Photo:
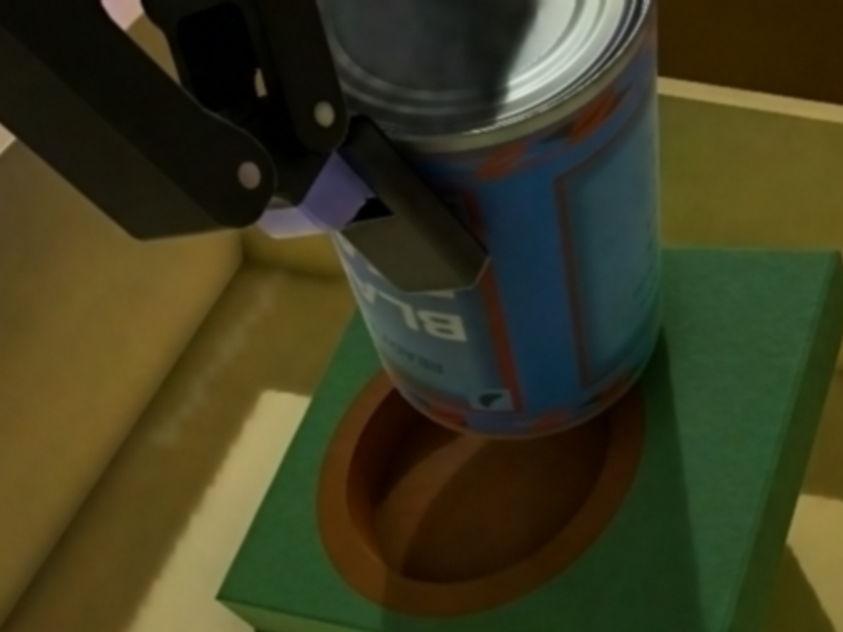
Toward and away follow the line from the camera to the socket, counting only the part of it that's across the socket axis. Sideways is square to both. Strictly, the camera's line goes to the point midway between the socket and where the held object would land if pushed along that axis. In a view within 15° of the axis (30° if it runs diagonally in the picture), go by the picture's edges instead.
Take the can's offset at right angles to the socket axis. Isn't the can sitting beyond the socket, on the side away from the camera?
Yes

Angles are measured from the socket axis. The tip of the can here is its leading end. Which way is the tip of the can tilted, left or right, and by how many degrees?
Left, 11 degrees

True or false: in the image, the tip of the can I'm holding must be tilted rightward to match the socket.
True

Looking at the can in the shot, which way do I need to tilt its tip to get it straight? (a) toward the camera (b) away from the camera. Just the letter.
a

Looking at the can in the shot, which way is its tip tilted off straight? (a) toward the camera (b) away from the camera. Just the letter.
b

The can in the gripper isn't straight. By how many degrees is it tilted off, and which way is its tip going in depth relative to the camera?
15°, tip away from the camera

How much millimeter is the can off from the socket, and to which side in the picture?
30 mm to the right

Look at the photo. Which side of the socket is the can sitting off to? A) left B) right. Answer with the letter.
B
